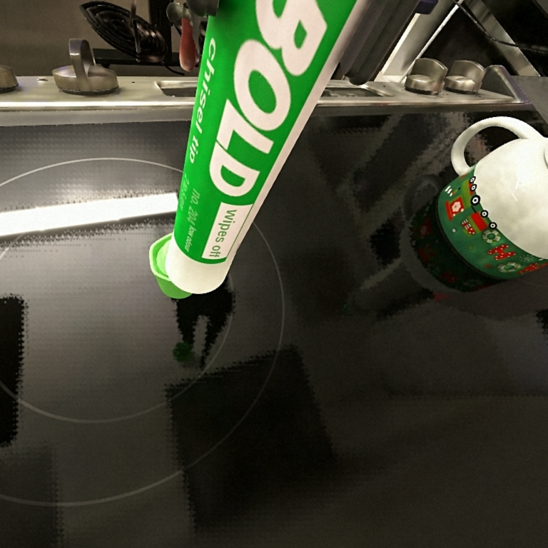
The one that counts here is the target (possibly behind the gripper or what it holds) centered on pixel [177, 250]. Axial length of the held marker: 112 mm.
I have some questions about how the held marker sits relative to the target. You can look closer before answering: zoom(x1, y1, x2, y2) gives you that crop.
zoom(130, 200, 260, 330)
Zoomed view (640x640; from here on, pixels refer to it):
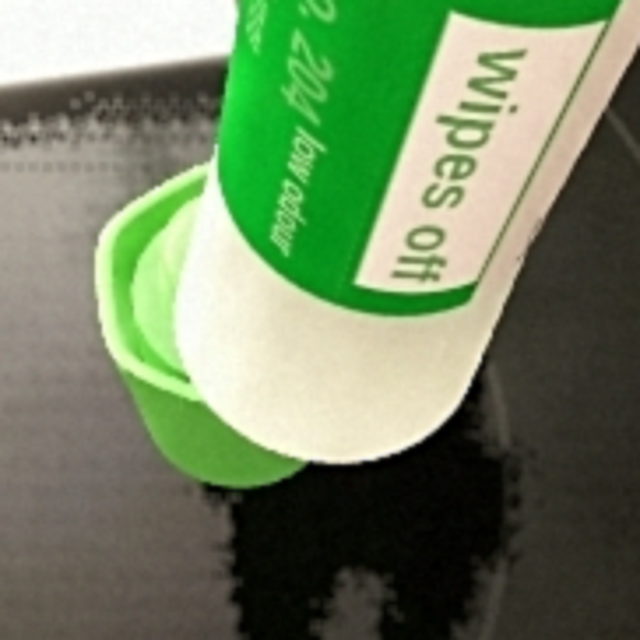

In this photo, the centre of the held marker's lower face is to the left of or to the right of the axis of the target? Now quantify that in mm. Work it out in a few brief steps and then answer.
Leading end at [331, 326], target at [236, 249]
Gap along the axis ≈ 2.9 mm
Pushed straight on, it lands at [329, 343]
Its miss has a component of 95.2 px to the right
Scale that way ≈ 15.77 px/mm
Offset = 95.2 / 15.77 = 6.0 mm
Answer: 6.0 mm right

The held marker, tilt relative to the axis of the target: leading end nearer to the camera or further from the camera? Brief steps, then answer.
Leading end at [331, 326]
30 mm back along its center line: [428, 47]
If it were straight, that would be at [354, 69]
The difference has a component of 30.3 px further from the camera
At about 18.31 px/mm, that's 30.3 / 18.31 = 1.7 mm
Its back end leans asin(1.7 / 30) = 3° that way, so its leading end points nearer to the camera
Answer: Nearer

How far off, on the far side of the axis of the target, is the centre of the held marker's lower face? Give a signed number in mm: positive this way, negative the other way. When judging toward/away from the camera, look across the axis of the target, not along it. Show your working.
Leading end at [331, 326], target at [236, 249]
Gap along the axis ≈ 2.9 mm
Pushed straight on, it lands at [329, 343]
Its miss has a component of 91.7 px nearer to the camera
Scale that way ≈ 13.83 px/mm
Offset = 91.7 / 13.83 = 6.6 mm
Answer: -6.6

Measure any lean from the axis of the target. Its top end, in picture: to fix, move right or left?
left
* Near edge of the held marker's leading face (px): [332, 464]
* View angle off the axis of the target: 26 degrees
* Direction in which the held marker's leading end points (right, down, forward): [-0.36, 0.42, 0.83]
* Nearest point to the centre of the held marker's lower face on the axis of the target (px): [235, 229]
